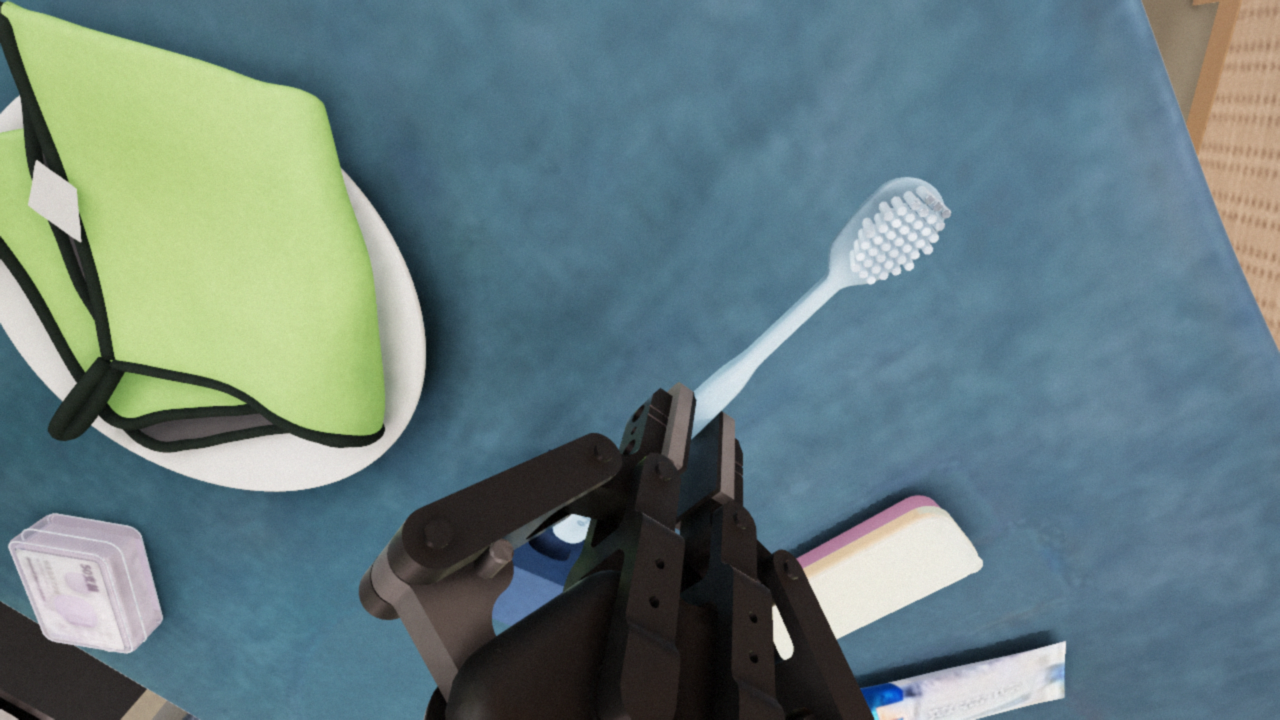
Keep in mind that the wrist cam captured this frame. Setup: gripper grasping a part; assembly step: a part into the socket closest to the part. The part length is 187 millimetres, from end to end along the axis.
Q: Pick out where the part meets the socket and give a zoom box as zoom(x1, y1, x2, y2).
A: zoom(490, 490, 620, 620)
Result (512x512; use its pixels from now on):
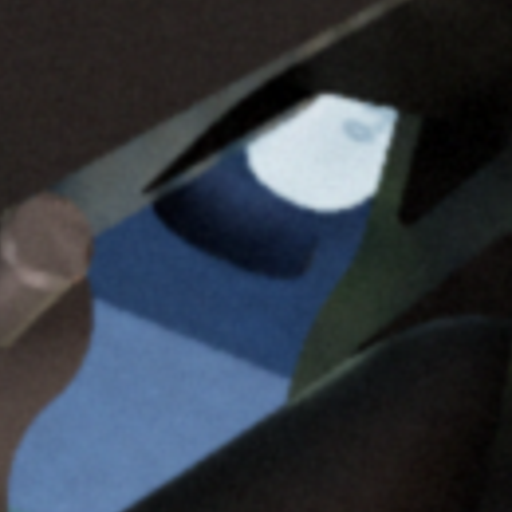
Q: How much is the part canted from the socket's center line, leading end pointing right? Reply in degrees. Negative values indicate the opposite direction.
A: -14
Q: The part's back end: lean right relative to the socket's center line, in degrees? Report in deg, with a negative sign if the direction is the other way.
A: 14
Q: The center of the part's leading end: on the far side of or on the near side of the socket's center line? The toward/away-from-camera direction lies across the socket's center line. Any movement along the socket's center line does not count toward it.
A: near side
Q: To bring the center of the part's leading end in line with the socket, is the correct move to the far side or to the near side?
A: far side
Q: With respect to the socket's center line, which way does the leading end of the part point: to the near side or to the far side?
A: far side
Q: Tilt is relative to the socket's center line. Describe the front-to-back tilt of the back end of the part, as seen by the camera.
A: Leaning toward the camera
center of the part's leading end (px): [277, 184]
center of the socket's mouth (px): [236, 219]
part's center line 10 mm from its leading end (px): [325, 142]
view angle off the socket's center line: 46°
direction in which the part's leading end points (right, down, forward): [-0.58, 0.61, 0.54]
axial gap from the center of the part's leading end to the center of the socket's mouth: 13.8 mm
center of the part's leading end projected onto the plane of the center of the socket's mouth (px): [230, 270]
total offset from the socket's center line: 7.2 mm
